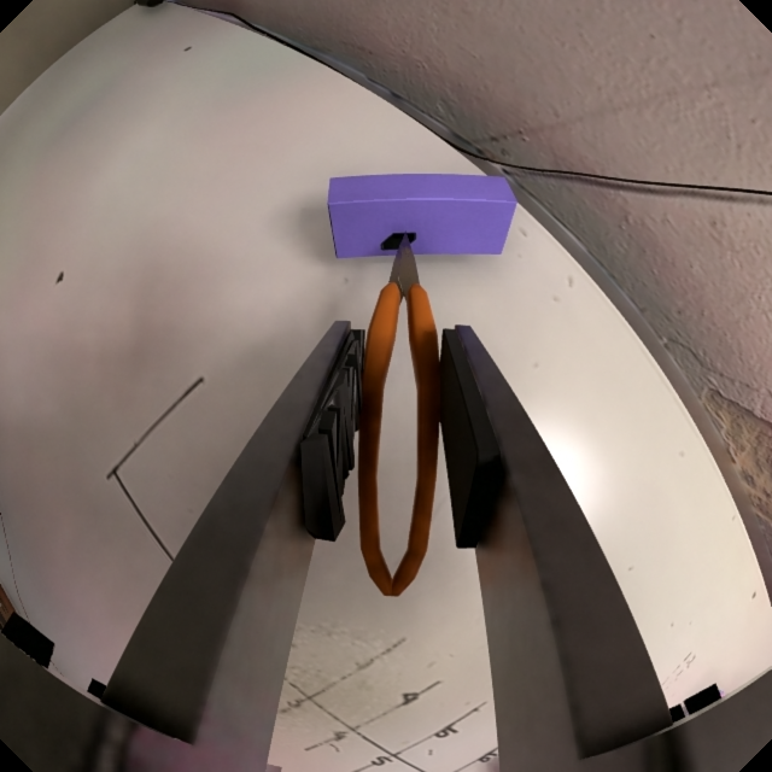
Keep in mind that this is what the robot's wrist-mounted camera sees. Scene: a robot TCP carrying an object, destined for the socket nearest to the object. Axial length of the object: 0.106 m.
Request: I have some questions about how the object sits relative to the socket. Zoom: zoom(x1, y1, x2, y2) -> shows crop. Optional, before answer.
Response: zoom(350, 180, 480, 310)
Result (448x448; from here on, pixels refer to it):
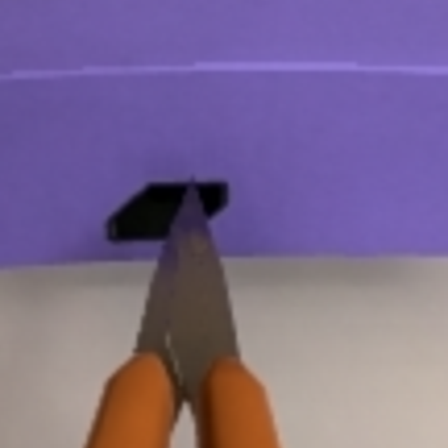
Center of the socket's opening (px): (166, 212)
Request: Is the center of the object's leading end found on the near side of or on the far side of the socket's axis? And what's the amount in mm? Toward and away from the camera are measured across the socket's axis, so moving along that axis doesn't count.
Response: Near side, 6 mm
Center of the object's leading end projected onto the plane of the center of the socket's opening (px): (188, 167)
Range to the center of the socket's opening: 12.9 cm
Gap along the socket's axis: 2 mm
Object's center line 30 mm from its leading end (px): (185, 412)
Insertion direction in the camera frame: [-0.06, -0.90, 0.43]
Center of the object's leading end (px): (190, 178)
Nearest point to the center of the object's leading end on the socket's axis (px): (168, 222)
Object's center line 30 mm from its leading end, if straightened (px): (222, 411)
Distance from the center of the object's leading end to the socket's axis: 6 mm
